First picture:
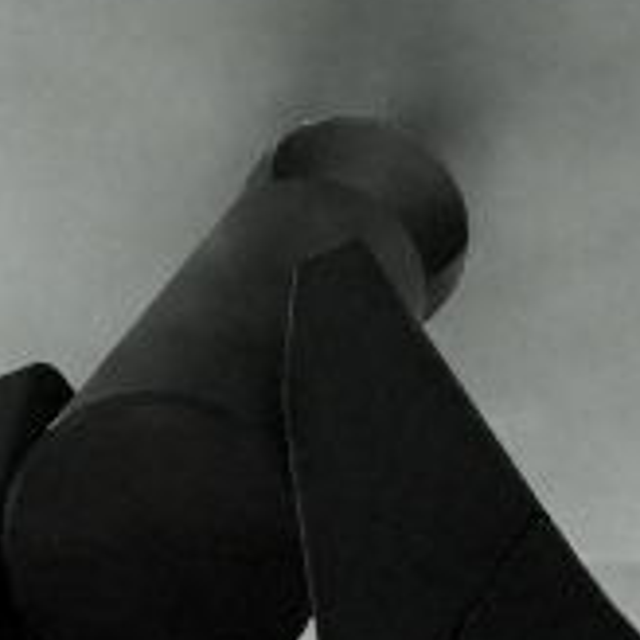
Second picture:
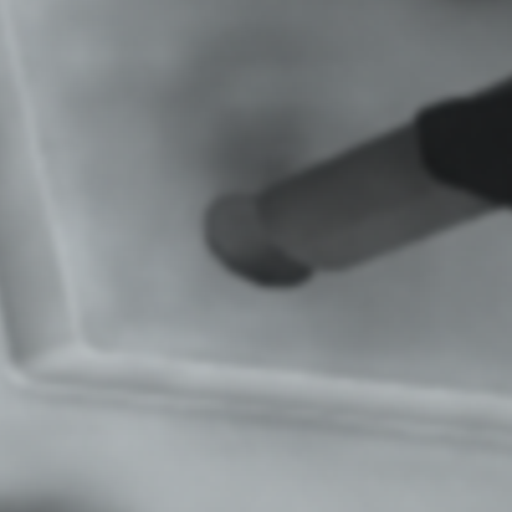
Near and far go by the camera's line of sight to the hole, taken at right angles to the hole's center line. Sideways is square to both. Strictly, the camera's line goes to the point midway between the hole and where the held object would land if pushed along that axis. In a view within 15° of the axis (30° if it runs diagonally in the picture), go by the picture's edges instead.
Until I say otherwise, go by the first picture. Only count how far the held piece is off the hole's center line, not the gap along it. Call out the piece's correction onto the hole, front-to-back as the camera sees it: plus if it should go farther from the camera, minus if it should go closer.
-2.3 mm
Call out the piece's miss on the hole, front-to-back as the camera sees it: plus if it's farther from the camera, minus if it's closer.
+2.3 mm
